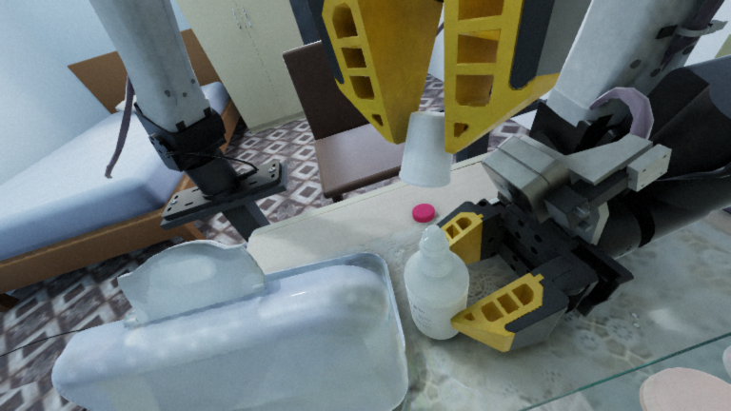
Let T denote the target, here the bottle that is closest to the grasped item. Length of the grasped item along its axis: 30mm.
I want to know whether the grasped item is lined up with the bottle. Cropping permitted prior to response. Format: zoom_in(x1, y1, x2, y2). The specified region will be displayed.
zoom_in(350, 100, 520, 270)
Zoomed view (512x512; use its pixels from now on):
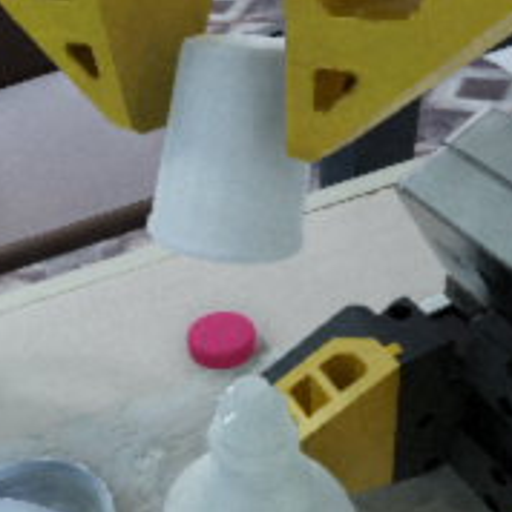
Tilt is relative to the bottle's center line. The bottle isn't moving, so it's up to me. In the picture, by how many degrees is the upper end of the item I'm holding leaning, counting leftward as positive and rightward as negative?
-12°
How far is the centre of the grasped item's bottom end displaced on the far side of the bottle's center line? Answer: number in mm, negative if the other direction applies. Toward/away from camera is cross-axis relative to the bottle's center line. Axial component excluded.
2.3
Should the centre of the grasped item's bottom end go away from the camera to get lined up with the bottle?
No
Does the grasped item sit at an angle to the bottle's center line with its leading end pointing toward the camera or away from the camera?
Toward
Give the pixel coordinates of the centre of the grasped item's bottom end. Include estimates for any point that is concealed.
(223,237)
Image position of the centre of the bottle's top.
(250,384)
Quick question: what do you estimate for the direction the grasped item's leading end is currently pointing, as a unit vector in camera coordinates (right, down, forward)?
[-0.04, 0.90, 0.44]
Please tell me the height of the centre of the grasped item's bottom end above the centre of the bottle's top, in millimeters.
33.9
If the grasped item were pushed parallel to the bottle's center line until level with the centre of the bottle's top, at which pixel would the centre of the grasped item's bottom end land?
(234,375)
